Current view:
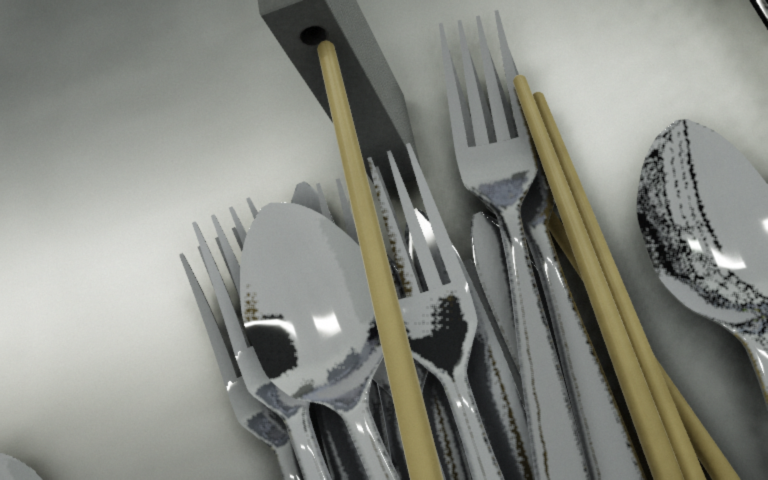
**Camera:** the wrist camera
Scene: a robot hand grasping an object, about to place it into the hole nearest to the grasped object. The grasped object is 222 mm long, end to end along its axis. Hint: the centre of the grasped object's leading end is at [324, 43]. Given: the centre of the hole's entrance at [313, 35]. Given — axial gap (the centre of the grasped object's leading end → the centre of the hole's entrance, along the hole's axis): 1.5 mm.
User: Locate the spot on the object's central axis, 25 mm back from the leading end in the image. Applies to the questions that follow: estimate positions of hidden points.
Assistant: [347, 139]

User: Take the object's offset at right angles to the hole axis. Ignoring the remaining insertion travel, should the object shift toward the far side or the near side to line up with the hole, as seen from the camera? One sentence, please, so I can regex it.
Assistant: It should shift toward the near side.

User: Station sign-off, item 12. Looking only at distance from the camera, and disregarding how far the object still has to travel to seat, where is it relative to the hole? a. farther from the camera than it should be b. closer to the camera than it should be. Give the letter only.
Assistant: a

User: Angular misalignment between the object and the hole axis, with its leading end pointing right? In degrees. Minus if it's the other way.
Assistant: -2

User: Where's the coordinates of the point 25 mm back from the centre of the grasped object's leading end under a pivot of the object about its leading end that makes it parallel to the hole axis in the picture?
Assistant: [341, 132]

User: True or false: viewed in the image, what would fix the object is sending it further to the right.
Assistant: False

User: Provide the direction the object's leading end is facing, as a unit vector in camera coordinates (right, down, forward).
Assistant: [-0.22, -0.92, 0.33]

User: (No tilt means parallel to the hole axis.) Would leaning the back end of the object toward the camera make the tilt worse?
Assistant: No

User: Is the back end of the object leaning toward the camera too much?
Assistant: No

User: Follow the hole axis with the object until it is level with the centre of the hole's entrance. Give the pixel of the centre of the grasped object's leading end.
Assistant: [323, 38]

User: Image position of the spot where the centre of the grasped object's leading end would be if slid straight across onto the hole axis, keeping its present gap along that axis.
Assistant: [314, 40]
